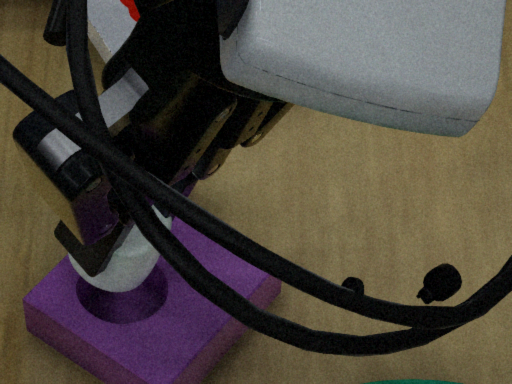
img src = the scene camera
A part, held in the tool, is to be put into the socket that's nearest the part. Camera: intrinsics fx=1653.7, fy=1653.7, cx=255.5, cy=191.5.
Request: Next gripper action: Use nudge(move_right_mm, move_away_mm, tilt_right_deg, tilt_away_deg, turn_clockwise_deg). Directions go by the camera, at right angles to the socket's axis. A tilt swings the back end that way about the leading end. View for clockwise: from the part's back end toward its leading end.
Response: nudge(4.9, -7.6, -20, 5, 0)
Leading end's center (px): [106, 261]
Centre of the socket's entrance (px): [122, 288]
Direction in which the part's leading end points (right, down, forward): [-0.38, 0.54, 0.76]
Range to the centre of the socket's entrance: 58.5 cm
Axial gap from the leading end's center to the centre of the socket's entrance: 6.4 mm
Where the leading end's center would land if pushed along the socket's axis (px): [107, 272]
